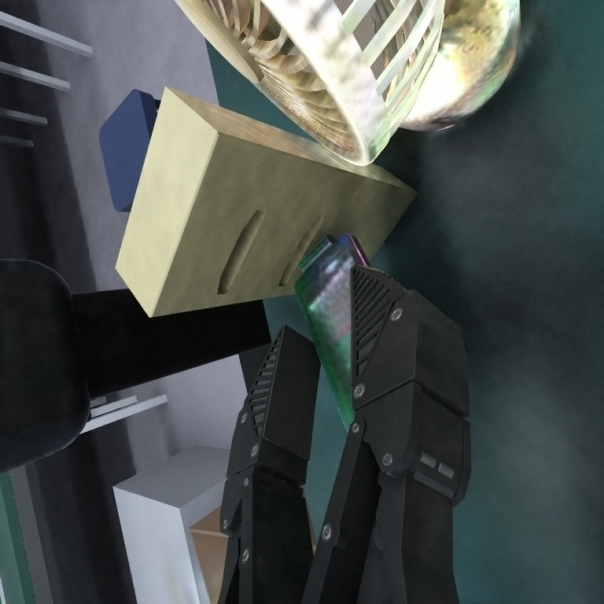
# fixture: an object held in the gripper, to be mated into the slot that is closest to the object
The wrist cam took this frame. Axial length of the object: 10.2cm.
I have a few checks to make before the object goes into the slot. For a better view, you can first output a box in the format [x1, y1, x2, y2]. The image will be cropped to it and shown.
[190, 140, 410, 360]
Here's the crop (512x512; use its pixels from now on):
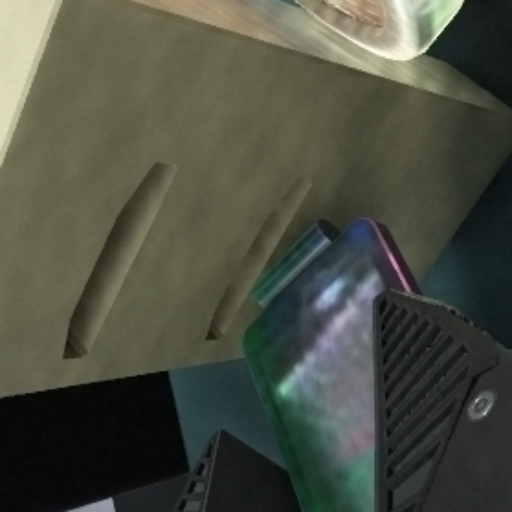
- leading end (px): [291, 254]
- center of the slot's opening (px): [253, 264]
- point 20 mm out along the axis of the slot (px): [304, 312]
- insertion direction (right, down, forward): [-0.64, -0.66, 0.40]
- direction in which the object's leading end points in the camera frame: [-0.30, -0.80, 0.52]
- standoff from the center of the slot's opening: 6 mm
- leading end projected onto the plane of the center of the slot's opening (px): [276, 240]

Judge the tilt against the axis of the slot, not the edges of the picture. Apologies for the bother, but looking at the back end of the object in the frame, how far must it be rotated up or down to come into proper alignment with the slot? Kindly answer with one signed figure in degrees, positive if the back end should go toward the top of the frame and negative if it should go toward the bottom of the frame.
+19°

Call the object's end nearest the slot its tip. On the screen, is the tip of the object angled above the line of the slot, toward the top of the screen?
Yes

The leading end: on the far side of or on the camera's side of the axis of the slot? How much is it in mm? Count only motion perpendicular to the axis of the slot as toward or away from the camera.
1 mm to the far side

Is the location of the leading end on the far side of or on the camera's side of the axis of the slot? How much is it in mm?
1 mm to the far side

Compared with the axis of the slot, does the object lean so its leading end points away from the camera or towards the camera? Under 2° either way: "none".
away

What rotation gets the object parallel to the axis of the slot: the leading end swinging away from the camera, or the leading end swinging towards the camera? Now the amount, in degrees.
12° towards
